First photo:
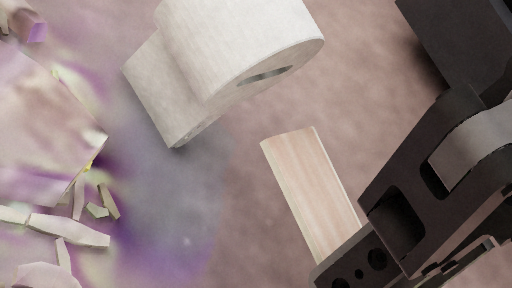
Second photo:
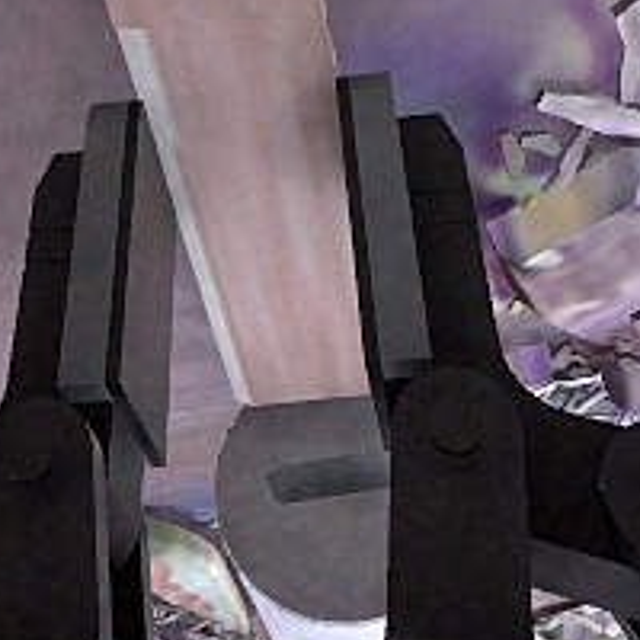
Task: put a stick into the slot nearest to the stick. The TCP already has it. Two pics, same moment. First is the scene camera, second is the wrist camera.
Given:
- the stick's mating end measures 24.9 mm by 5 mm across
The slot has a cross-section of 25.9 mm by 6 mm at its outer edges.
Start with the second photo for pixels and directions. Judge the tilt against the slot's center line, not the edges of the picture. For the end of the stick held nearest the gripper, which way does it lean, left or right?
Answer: right
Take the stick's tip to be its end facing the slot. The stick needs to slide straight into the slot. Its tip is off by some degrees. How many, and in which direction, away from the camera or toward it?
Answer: 3 degrees, toward the camera.
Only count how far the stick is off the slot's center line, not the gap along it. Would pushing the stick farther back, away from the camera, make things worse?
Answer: Yes
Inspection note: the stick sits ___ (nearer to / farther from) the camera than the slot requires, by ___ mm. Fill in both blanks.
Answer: Farther from, 4.4 mm
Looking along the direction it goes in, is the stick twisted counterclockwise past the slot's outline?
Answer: No.
